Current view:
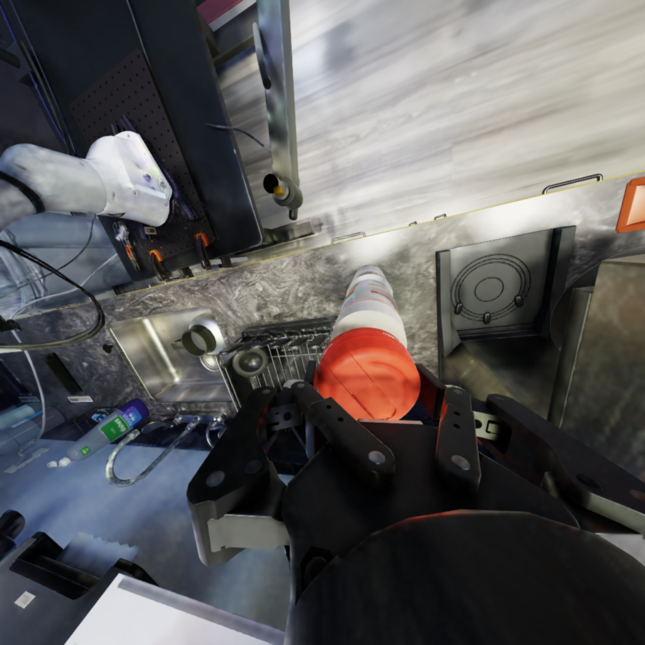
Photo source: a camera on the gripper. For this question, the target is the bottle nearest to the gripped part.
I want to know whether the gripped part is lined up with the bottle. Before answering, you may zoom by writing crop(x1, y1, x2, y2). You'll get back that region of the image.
crop(270, 270, 440, 440)
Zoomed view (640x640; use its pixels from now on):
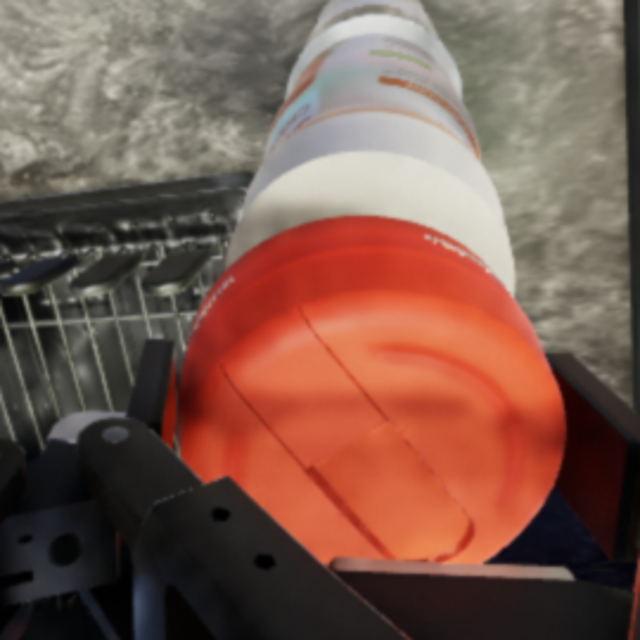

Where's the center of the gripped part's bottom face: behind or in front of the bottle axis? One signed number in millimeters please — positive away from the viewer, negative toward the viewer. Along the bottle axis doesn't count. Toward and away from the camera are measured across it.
13

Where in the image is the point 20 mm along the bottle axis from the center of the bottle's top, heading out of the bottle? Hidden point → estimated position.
(361, 336)

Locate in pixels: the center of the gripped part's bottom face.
(347, 366)

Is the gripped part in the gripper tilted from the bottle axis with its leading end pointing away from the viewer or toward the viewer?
Toward

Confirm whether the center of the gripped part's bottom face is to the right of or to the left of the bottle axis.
Left

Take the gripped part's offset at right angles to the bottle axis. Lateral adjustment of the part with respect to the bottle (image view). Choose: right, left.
Right

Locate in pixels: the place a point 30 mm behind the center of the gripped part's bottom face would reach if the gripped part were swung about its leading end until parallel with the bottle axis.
(342, 457)

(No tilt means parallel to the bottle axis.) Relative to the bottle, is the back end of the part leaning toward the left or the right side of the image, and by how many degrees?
Toward the right side, 10.4 degrees

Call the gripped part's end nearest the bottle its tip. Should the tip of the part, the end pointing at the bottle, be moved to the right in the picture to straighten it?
Yes

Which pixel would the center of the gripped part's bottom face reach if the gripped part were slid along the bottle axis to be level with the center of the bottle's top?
(348, 337)

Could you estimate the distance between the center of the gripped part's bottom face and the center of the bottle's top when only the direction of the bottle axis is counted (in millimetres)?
12 mm

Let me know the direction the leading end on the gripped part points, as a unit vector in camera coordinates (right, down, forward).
[0.03, -0.41, 0.91]

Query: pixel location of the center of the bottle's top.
(362, 290)
